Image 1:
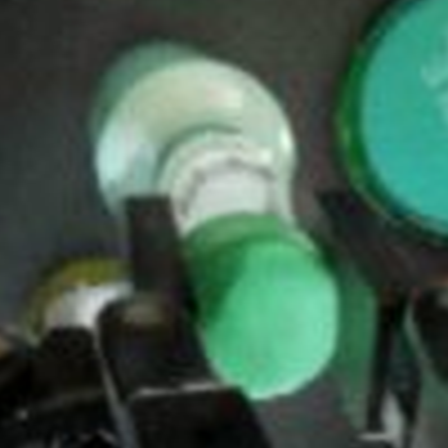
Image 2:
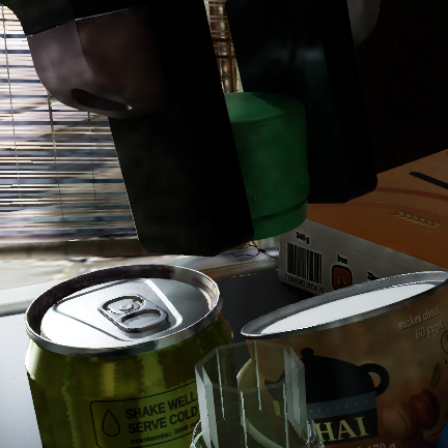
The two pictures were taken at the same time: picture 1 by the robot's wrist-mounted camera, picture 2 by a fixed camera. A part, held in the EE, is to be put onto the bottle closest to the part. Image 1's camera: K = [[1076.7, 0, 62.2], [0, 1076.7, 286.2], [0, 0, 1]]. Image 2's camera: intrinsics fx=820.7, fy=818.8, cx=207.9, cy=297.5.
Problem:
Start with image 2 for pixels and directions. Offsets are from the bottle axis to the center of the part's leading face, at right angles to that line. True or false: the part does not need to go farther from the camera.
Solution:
True
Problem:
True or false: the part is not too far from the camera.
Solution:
False
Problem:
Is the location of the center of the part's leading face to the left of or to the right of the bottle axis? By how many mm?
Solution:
right, 0.3 mm
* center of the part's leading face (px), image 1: (239, 285)
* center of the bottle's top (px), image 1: (238, 221)
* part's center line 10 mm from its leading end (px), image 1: (249, 301)
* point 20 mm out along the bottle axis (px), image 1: (257, 247)
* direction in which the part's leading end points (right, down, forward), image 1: [0.00, -0.25, 0.97]
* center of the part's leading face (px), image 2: (238, 217)
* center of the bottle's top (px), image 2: (248, 365)
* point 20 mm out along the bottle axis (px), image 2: (240, 265)
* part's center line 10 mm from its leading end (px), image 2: (234, 162)
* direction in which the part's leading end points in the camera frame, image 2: [0.08, 0.90, 0.43]
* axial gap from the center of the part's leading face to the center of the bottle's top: 26.9 mm
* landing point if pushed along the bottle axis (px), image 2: (248, 349)
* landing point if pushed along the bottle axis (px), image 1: (216, 245)
